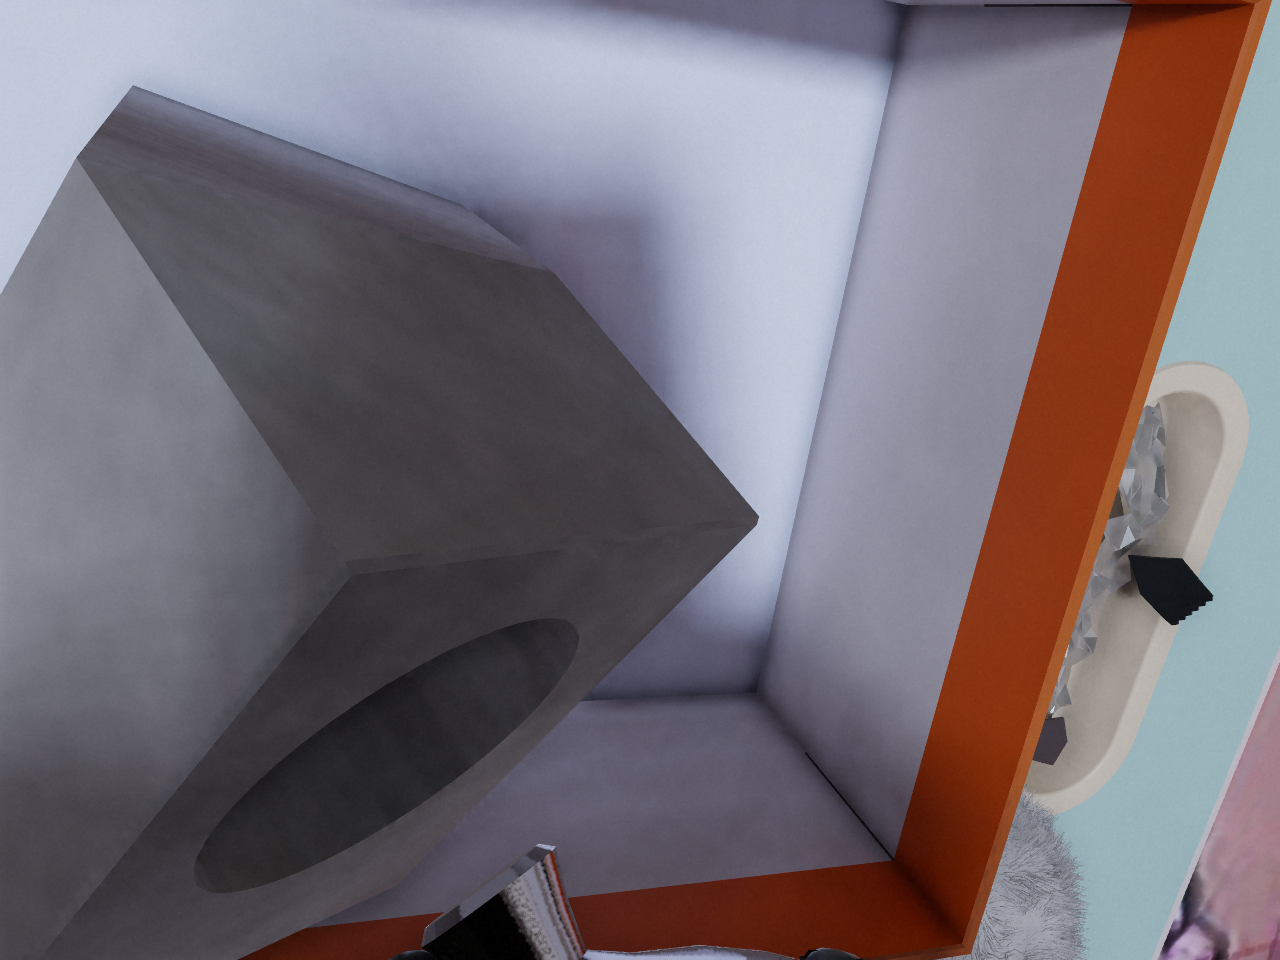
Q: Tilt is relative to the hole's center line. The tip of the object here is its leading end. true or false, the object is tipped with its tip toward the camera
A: true
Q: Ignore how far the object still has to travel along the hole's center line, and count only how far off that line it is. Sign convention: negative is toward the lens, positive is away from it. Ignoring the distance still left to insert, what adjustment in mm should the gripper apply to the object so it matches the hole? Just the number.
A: -2.0
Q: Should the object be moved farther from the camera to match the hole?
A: No
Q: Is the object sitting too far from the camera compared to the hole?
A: Yes
